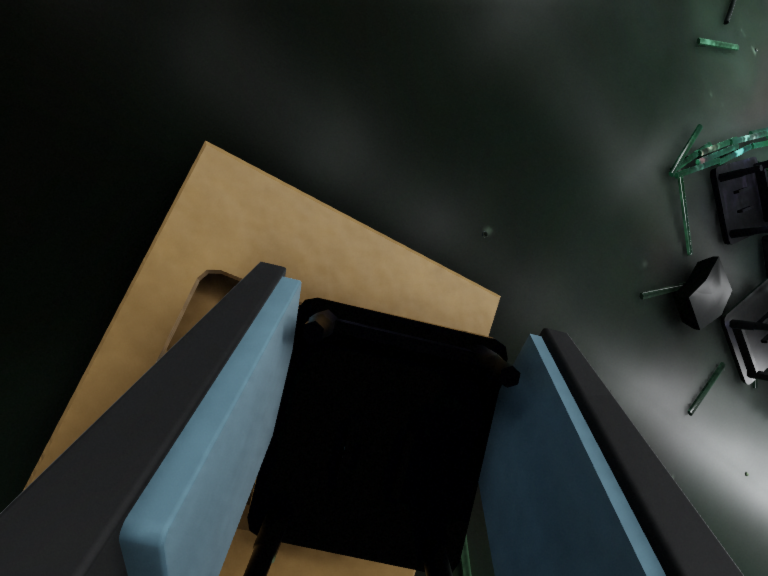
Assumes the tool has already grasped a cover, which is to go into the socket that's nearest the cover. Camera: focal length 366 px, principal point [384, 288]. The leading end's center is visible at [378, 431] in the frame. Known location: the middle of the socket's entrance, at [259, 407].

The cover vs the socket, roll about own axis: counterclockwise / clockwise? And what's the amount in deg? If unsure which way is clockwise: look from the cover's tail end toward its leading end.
9° counterclockwise

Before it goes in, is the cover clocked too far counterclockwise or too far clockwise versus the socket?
counterclockwise

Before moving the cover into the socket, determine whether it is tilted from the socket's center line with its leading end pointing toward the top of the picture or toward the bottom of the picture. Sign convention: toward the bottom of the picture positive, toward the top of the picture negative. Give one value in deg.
-2

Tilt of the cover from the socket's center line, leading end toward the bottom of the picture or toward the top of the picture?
up

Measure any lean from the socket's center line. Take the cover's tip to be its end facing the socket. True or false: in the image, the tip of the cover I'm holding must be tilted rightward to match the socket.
False

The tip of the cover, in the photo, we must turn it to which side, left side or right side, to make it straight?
left

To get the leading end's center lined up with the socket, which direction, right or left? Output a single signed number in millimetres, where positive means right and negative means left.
-20

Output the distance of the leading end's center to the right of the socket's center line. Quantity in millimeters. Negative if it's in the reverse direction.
20

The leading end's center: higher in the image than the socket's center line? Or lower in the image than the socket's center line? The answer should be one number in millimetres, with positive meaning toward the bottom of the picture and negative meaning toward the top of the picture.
2

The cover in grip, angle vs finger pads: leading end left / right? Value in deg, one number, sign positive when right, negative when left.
1
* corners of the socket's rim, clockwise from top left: [204, 262], [385, 336], [310, 540], [85, 505]
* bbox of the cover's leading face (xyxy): [245, 291, 508, 568]
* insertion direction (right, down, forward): [-0.41, 0.04, 0.91]
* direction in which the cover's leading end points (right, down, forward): [-0.04, 0.00, 1.00]
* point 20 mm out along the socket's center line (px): [271, 440]
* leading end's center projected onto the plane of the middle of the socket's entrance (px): [349, 407]
